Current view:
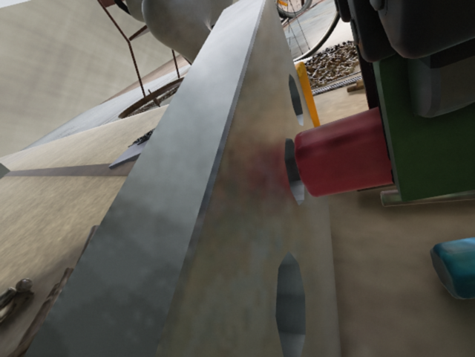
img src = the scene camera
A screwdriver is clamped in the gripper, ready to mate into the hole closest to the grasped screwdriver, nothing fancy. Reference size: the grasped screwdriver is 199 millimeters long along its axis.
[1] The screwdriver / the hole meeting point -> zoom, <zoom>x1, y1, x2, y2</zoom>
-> <zoom>250, 70, 420, 240</zoom>
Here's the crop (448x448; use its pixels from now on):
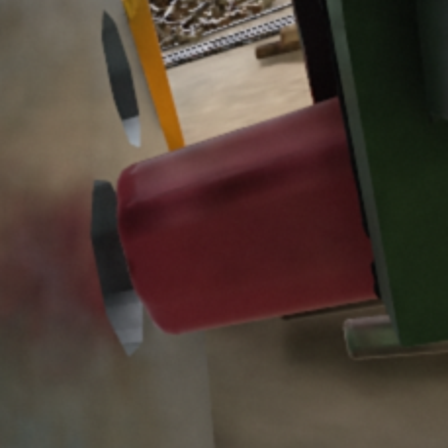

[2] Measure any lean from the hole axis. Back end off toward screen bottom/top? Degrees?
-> Toward screen top, 4°

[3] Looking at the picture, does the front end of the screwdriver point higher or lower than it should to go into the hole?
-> lower

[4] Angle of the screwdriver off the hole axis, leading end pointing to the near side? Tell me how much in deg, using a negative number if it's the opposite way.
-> -1

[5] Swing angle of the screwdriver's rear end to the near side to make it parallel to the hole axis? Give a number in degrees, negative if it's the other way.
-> -1

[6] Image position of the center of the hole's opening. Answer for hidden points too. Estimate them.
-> [119, 265]

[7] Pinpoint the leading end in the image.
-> [138, 252]

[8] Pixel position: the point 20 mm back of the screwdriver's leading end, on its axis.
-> [303, 210]

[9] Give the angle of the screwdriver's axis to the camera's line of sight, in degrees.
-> 78°

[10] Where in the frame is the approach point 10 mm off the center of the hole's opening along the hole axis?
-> [194, 251]

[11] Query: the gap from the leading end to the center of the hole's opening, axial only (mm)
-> 3.1 mm

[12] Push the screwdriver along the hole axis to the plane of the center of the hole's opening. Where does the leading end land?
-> [116, 257]

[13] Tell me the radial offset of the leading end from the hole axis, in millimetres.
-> 1.6 mm
